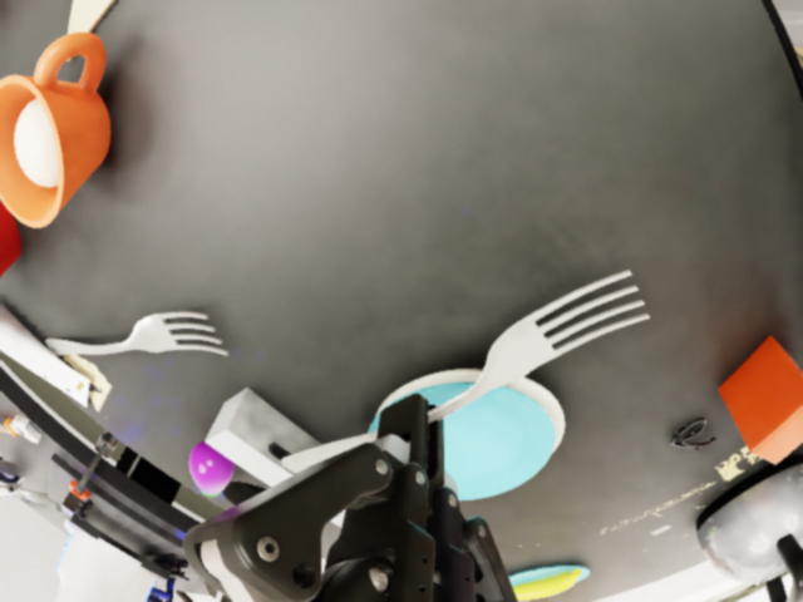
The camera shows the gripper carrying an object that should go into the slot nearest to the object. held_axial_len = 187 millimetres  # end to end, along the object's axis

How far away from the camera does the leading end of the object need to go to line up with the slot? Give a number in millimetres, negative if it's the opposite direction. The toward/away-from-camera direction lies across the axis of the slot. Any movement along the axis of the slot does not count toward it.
+3
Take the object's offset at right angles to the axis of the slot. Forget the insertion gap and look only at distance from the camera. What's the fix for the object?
Move it away from the camera.
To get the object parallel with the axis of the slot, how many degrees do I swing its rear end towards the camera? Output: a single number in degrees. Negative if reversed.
+1
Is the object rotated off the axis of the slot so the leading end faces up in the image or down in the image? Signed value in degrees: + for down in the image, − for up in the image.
0
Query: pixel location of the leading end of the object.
[288, 467]
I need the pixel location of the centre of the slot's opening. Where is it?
[286, 457]
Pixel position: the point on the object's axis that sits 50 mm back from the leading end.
[352, 443]
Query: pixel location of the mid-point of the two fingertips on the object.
[411, 411]
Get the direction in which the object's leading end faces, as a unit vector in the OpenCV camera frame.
[-0.77, 0.49, 0.42]
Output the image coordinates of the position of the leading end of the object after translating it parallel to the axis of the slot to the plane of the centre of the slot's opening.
[286, 468]
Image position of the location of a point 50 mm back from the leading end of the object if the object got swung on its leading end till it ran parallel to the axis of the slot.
[351, 444]
